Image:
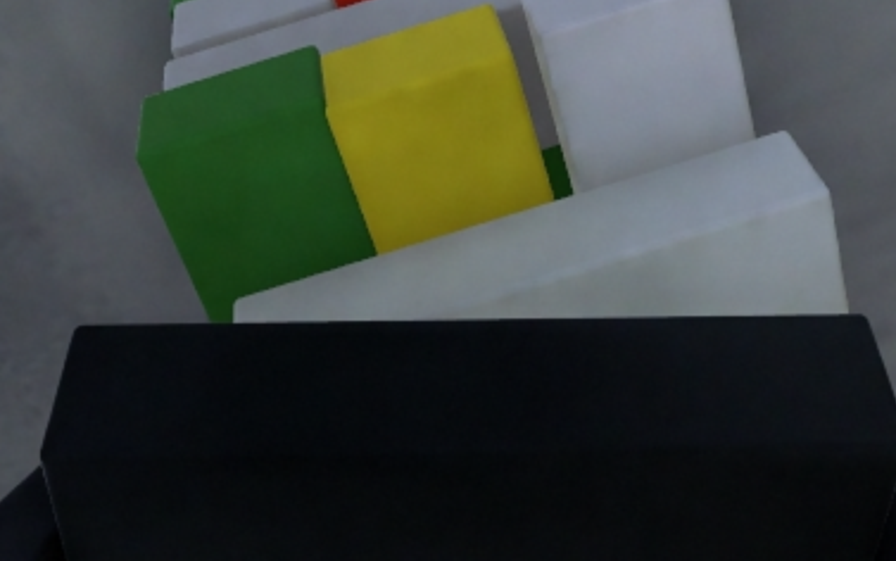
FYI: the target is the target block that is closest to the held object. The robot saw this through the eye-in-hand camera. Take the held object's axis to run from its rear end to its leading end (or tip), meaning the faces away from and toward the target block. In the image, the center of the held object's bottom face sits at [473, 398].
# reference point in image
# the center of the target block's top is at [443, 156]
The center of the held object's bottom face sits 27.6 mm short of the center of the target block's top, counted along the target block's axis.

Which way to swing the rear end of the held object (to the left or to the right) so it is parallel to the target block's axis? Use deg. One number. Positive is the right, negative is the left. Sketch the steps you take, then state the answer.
Leading end at [473, 398]
10 mm back along its center line: [477, 529]
If it were straight, that would be at [499, 511]
The difference has a component of 25.6 px to the left
At about 16.37 px/mm, that's 25.6 / 16.37 = 1.6 mm
Its rear end leans asin(1.6 / 10) = 9° that way, so its leading end points to the right
Answer: +9
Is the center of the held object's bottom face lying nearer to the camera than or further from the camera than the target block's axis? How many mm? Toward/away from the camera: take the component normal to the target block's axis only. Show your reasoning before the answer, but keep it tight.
Leading end at [473, 398], target block at [443, 156]
Gap along the axis ≈ 27.6 mm
Pushed straight on, it lands at [422, 175]
Its miss has a component of 13.1 px further from the camera
Scale that way ≈ 9.84 px/mm
Offset = 13.1 / 9.84 = 1.3 mm
Answer: further, 1.3 mm
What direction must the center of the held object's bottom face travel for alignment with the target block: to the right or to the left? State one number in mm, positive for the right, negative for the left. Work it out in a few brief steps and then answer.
Leading end at [473, 398], target block at [443, 156]
Gap along the axis ≈ 27.6 mm
Pushed straight on, it lands at [422, 175]
Its miss has a component of 25.2 px to the left
Scale that way ≈ 11.75 px/mm
Offset = 25.2 / 11.75 = 2.1 mm
Answer: +2.1
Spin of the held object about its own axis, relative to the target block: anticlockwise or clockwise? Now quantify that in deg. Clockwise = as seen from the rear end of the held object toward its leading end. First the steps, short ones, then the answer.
Across its leading end, its midline runs from [91, 404] to [847, 392]
Matched to the target block, that would run from [116, 464] to [851, 327]
So it's rolled about 15° clockwise
Answer: clockwise, 15°
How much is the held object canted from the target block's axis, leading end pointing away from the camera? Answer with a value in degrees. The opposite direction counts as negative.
-7
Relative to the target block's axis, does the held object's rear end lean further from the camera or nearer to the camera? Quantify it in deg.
further, 7°
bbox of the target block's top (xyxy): [320, 49, 558, 258]
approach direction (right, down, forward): [-0.16, -0.42, 0.89]
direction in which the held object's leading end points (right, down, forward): [-0.03, -0.57, 0.82]
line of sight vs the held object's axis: 51°
